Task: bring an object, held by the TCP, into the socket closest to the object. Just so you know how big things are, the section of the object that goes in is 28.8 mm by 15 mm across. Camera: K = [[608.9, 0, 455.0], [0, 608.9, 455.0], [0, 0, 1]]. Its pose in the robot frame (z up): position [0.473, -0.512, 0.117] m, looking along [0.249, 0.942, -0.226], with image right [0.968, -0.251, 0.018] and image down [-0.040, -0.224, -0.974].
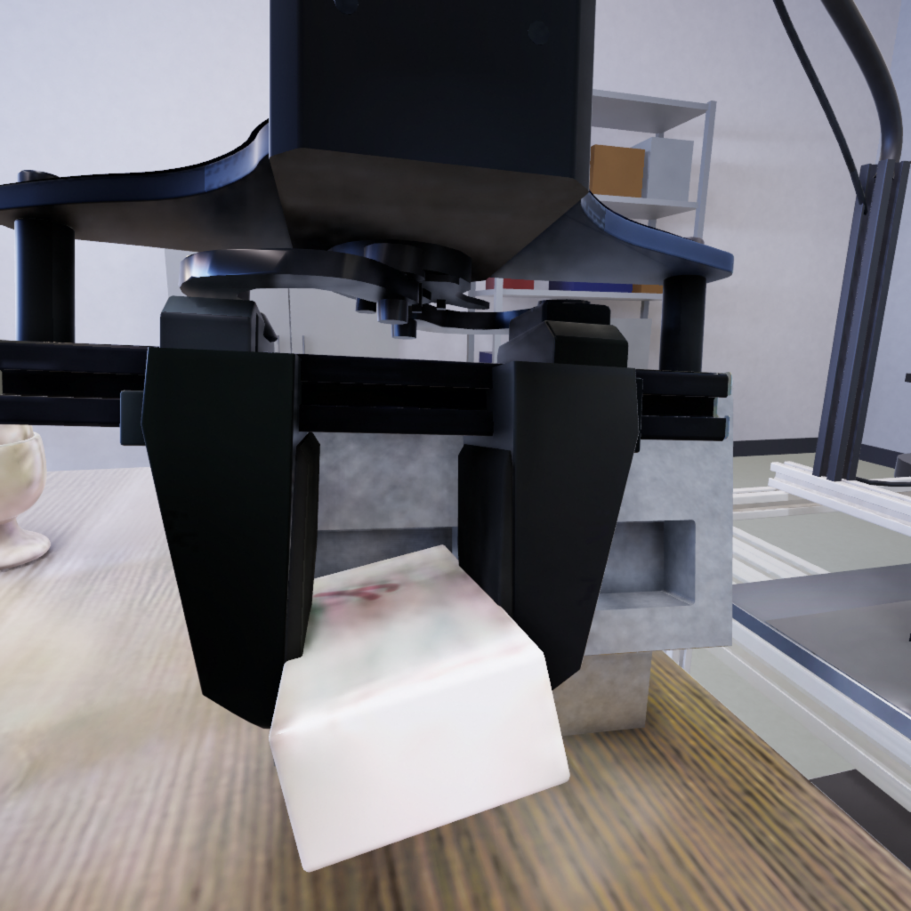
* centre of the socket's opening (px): (383, 575)
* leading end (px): (382, 598)
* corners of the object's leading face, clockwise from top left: (300, 581), (444, 543), (460, 614), (318, 655)
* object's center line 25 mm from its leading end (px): (394, 642)
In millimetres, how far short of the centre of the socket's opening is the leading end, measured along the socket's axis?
Hard to tell when looking along the axis: probably 0 to 6 mm. A side view would help.
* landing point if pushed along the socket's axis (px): (382, 595)
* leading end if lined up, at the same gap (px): (383, 577)
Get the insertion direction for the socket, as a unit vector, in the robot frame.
[0.08, 0.98, -0.21]
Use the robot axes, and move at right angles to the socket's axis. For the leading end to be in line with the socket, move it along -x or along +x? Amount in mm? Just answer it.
0.4 mm +x
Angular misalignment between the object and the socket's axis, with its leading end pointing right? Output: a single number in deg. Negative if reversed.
-1
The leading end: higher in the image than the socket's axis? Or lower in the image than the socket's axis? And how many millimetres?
4.0 mm lower
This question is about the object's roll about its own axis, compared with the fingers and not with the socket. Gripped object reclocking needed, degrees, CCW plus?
-14°
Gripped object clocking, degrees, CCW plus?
+14°
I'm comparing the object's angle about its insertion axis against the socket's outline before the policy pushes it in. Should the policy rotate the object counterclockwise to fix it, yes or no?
No.
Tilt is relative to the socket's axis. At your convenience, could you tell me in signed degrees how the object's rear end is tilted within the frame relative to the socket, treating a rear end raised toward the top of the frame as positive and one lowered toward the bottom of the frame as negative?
-2°
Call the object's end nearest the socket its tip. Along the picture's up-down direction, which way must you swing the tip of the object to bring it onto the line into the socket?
Downward
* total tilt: 2 deg
